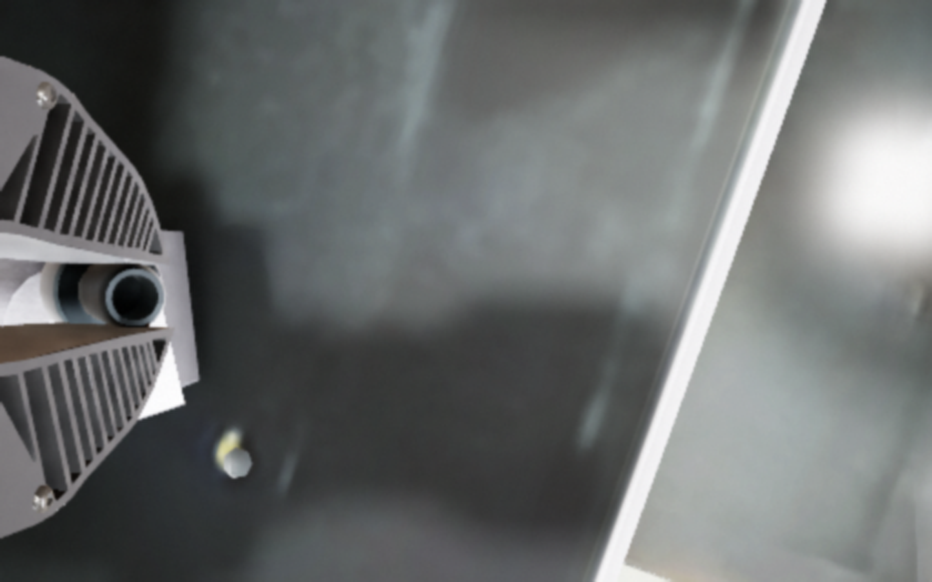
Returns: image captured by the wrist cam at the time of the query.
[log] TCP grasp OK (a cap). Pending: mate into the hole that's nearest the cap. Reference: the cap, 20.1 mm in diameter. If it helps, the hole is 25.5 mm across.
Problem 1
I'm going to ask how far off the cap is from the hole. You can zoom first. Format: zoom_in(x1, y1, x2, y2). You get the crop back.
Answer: zoom_in(0, 110, 340, 450)
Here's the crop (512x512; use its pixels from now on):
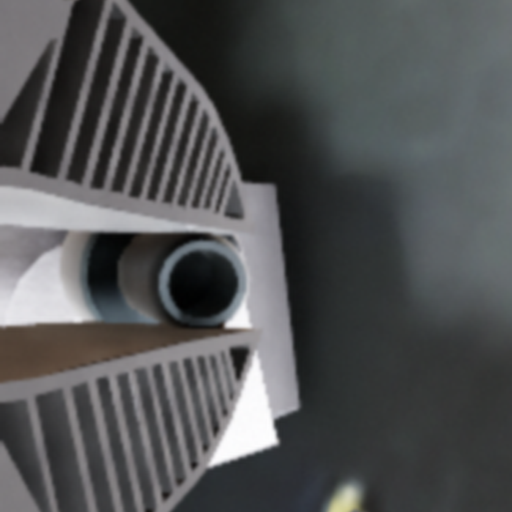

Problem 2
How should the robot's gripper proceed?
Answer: Swing the cap's back end 4° up in the image and 8° away from the camera, pivoting on its leading end. Shift the cap 8.8 mm down in the image and 2.5 mm towards the camera. Then slide it straight in.

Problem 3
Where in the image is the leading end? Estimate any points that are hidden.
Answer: [139, 265]

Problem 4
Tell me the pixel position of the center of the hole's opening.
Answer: [105, 331]

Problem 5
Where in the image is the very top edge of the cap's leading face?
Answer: [145, 188]

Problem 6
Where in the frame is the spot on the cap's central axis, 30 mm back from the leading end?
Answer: [201, 283]

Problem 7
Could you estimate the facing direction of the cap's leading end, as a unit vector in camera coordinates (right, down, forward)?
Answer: [-0.54, -0.07, 0.84]

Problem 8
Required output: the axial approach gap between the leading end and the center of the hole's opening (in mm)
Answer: 4.2 mm

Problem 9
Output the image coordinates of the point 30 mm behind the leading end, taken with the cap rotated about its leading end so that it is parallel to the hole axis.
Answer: [239, 265]

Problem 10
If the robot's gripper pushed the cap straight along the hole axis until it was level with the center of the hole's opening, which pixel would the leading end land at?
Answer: [127, 266]

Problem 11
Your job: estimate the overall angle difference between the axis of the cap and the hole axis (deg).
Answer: 9°
